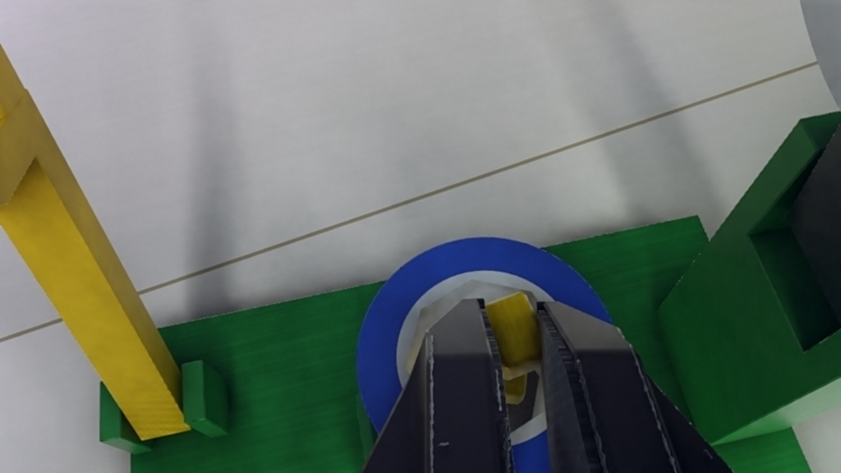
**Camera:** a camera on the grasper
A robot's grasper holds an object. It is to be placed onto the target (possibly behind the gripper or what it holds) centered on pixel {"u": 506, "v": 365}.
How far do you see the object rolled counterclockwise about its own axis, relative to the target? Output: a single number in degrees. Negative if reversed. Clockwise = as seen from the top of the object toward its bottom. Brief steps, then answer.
Across its bottom, its midline runs from (488, 352) to (534, 335)
Matched to the target, that would run from (486, 340) to (536, 347)
So it's rolled about 29° counterclockwise
Final answer: +29
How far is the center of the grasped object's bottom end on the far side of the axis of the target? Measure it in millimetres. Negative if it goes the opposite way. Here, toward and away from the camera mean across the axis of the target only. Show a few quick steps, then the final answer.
Bottom at (511, 343), target at (506, 365)
Gap along the axis ≈ 20.4 mm
Pushed straight on, it lands at (504, 376)
Its miss has a component of 11.1 px to the near side
Scale that way ≈ 5.15 px/mm
Offset = 11.1 / 5.15 = 2.2 mm
Final answer: -2.2
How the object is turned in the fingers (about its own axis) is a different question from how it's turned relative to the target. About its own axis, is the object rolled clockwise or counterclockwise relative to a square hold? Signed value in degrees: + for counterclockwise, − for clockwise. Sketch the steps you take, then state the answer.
Across its bottom, its midline runs from (488, 352) to (534, 335)
Square in the fingers, that would run from (486, 344) to (536, 343)
So it's rolled about 20° counterclockwise
Final answer: +20
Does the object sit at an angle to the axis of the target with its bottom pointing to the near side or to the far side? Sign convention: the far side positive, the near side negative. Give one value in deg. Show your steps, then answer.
If it were straight, the object would be seen about 18° from end-on
It's seen about 18° from end-on
Its top leans 18 - 18 = 0°
Final answer: 0
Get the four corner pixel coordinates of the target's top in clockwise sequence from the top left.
(488, 334), (530, 340), (525, 397), (482, 391)
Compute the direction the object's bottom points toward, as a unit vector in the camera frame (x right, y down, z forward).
[0.05, 0.44, 0.89]
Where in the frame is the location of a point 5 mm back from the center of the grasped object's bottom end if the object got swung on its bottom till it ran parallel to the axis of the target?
(513, 334)
